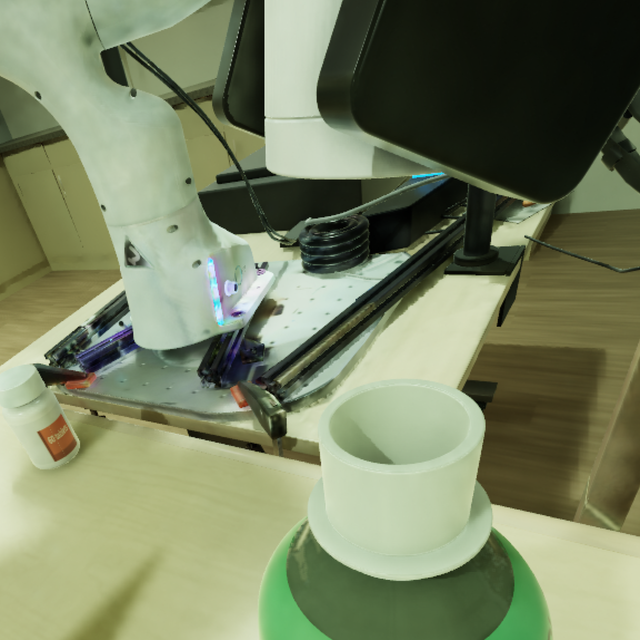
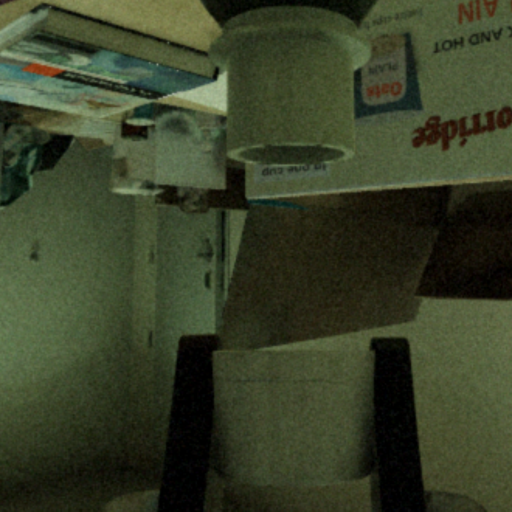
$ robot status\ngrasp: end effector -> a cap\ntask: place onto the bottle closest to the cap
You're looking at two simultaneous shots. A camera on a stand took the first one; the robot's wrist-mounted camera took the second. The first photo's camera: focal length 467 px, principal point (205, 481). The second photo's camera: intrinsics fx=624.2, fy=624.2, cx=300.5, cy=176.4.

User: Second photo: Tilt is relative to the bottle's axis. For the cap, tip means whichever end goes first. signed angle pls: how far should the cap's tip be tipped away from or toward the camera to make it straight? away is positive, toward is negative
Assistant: -7°
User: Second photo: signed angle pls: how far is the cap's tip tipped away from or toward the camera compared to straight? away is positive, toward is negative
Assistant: +7°
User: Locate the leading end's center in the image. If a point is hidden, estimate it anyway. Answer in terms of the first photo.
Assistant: (405, 150)
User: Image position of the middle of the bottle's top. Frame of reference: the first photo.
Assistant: (396, 420)
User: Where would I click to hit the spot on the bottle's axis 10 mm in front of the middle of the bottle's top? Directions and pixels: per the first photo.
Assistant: (398, 366)
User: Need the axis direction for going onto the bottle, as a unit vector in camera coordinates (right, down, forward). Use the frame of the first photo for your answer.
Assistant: [0.24, 0.72, 0.65]
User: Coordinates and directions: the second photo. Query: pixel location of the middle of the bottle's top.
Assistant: (291, 155)
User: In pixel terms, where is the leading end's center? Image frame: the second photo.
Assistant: (294, 350)
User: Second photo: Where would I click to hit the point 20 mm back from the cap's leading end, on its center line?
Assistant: (294, 465)
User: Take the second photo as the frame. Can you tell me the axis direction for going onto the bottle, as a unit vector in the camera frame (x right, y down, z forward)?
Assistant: [-0.01, -0.99, 0.14]
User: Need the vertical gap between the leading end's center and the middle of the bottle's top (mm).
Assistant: 37.2 mm
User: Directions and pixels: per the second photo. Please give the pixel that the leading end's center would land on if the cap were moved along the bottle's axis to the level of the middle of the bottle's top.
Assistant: (292, 155)
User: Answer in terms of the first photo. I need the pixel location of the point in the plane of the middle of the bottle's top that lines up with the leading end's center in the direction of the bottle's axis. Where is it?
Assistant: (397, 421)
